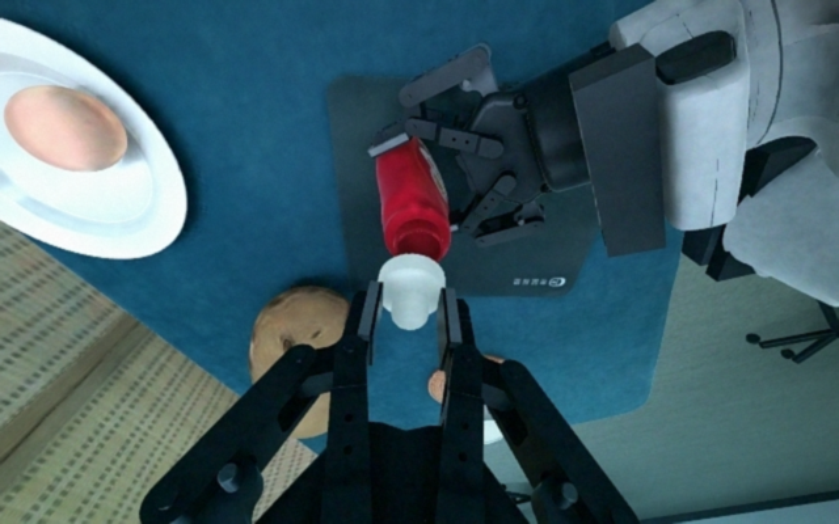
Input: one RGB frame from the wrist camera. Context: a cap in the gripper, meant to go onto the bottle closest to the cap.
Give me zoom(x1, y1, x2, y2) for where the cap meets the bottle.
zoom(350, 180, 500, 330)
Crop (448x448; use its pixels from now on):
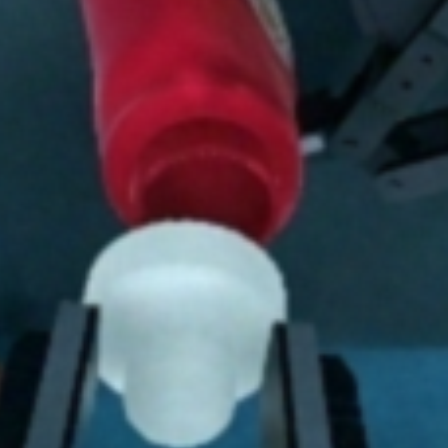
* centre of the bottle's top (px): (206, 212)
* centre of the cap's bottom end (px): (185, 297)
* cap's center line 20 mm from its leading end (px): (181, 372)
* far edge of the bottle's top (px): (209, 272)
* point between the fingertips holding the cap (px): (181, 373)
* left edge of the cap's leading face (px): (87, 299)
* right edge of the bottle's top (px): (282, 207)
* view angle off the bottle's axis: 34 degrees
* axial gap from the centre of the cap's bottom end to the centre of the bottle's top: 12 mm
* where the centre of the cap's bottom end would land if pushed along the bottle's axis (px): (184, 262)

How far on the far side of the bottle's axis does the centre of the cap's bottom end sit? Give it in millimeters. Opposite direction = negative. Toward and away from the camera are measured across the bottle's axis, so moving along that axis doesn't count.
12

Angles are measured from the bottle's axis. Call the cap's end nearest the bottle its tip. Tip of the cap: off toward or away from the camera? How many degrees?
Toward, 3°
